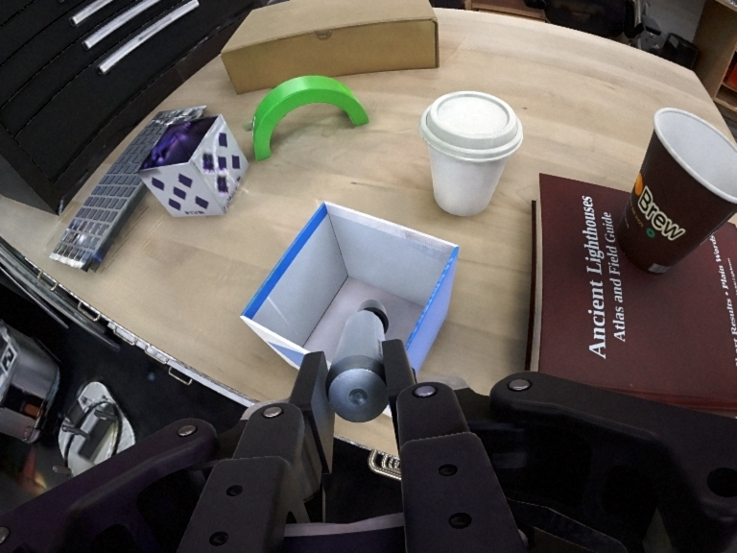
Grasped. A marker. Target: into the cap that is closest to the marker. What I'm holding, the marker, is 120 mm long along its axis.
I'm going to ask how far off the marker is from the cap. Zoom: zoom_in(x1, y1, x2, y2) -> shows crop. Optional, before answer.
zoom_in(330, 260, 430, 360)
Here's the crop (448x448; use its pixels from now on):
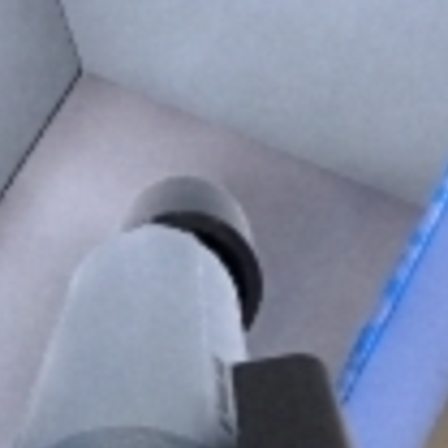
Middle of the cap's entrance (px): [184, 289]
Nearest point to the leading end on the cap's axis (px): [185, 303]
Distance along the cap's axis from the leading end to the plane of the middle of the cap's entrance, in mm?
Hard to tell from nearly end-on: about 0 to 18 mm. A side view would settle it.
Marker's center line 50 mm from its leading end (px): [147, 371]
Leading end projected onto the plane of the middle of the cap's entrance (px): [157, 267]
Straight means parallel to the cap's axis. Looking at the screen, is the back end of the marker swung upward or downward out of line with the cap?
upward
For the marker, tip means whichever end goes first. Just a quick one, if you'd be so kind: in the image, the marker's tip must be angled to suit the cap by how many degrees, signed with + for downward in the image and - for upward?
-3°
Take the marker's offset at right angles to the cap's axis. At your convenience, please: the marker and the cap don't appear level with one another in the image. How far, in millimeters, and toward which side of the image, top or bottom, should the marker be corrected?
Toward the bottom, 3.2 mm
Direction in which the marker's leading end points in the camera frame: [0.01, -0.06, 1.00]
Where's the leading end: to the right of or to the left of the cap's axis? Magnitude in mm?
Left, 3.9 mm
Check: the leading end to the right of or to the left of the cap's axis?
Left
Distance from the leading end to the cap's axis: 5.0 mm
